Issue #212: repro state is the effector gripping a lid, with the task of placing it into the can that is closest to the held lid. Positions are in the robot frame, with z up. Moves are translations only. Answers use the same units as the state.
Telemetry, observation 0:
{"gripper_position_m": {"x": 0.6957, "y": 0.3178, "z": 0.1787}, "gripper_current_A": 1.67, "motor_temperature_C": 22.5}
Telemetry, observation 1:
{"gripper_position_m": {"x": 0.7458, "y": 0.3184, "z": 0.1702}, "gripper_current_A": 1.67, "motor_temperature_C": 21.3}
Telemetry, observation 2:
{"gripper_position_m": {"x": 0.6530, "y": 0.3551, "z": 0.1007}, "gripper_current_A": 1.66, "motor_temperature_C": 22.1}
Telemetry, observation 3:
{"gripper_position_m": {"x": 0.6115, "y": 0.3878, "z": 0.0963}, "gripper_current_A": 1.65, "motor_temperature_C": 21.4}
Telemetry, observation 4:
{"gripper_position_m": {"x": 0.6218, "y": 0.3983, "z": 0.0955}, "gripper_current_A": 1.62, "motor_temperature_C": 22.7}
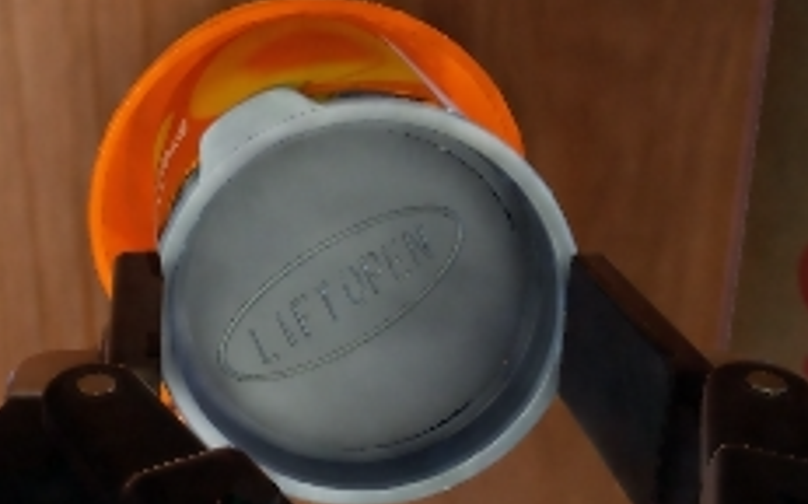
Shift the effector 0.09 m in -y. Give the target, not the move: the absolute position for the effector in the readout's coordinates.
{"x": 0.6218, "y": 0.3083, "z": 0.0955}

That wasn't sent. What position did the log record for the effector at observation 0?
{"x": 0.6957, "y": 0.3178, "z": 0.1787}

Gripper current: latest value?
1.62 A
